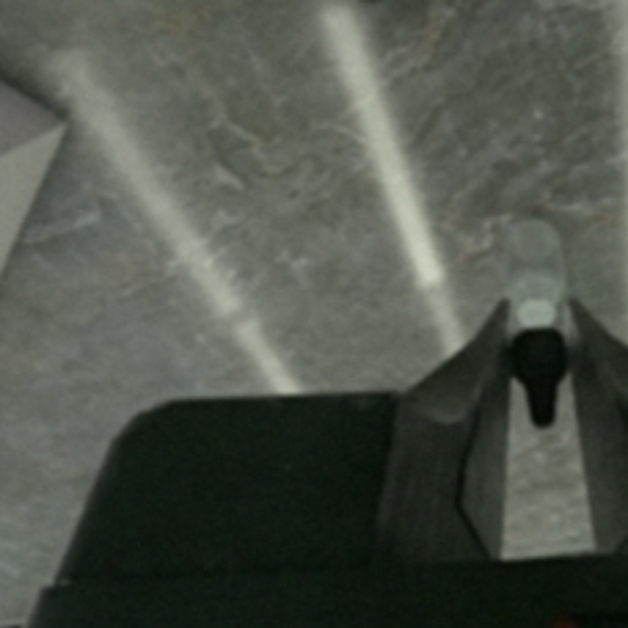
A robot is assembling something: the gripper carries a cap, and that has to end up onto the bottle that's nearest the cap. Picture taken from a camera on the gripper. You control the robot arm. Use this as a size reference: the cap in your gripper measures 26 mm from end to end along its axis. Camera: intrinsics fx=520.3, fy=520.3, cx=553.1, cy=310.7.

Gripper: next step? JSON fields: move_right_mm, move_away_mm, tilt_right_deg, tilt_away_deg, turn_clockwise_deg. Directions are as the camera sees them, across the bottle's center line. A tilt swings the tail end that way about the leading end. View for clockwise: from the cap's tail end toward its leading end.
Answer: {"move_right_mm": -0.2, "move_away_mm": 4.1, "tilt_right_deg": -1, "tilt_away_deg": -19, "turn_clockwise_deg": 0}
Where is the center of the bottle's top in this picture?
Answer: (536, 314)
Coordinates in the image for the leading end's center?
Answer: (538, 339)
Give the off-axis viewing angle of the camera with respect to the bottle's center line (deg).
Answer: 39°
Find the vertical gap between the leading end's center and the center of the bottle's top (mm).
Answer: 16.4 mm
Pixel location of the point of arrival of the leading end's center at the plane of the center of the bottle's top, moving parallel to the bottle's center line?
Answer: (536, 303)
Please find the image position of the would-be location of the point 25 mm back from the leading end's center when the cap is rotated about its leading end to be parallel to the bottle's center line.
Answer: (541, 408)
